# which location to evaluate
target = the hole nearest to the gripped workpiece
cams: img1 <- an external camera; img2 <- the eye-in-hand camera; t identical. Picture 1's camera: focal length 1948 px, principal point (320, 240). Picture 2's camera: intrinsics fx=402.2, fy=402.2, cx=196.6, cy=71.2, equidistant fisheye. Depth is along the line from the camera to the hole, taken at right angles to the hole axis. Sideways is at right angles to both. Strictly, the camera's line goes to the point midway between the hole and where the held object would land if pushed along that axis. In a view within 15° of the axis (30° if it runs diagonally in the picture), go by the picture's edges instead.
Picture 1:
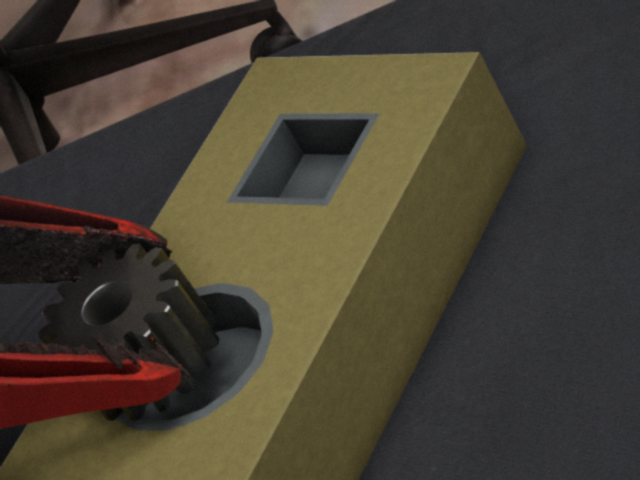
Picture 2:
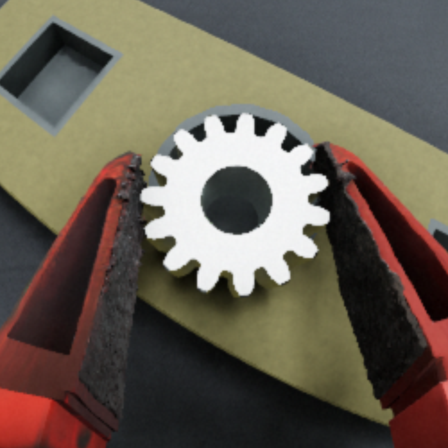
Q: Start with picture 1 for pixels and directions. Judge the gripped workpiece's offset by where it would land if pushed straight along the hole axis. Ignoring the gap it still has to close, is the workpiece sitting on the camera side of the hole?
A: No
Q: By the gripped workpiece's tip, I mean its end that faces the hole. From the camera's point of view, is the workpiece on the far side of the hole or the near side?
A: The far side
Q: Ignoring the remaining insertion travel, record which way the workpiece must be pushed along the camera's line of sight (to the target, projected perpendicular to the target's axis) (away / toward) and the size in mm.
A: Toward, 6.6 mm
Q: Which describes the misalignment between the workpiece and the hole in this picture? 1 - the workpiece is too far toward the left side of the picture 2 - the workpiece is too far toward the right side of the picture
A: 1
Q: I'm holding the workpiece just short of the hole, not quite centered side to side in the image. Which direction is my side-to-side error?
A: Leftward.
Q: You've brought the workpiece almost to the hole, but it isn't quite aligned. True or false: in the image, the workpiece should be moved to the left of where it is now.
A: False
